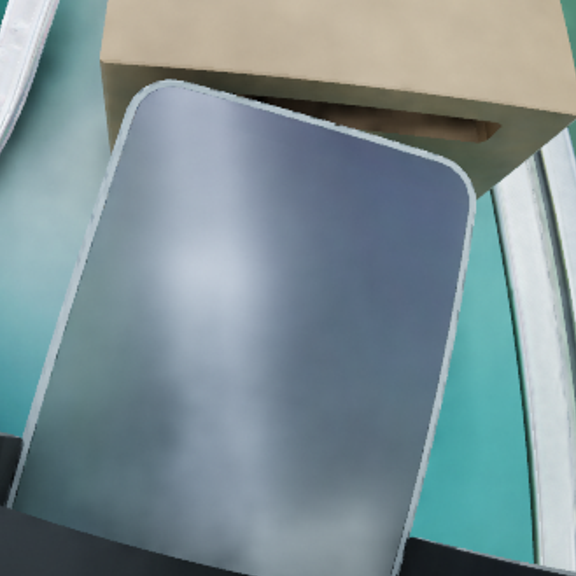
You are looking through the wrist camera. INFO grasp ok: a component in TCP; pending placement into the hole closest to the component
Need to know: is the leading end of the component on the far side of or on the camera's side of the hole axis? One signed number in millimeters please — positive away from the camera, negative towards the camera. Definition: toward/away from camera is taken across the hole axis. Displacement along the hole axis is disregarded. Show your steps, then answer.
Leading end at [312, 125], hole at [344, 116]
Gap along the axis ≈ 8.3 mm
Pushed straight in, it lands at [311, 89]
Its miss has a component of 27.5 px towards the camera
Scale that way ≈ 2.15 px/mm
Offset = 27.5 / 2.15 = 12.8 mm
So: -12.8

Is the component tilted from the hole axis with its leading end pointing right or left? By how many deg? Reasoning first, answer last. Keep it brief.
Leading end at [312, 125]
50 mm back along its center line: [252, 366]
If it were straight, that would be at [310, 374]
The difference has a component of 57.4 px left
At about 5.43 px/mm, that's 57.4 / 5.43 = 10.6 mm
Its back end leans asin(10.6 / 50) = 12° that way, so its leading end points right
So: 12° right

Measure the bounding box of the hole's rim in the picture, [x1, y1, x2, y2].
[177, 88, 504, 143]

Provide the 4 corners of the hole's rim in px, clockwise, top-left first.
[179, 88], [504, 123], [483, 143], [177, 113]

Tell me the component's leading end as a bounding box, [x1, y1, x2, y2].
[160, 73, 465, 176]

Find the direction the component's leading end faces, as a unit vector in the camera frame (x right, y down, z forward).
[0.26, -0.92, 0.28]

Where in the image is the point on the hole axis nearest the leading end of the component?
[346, 150]
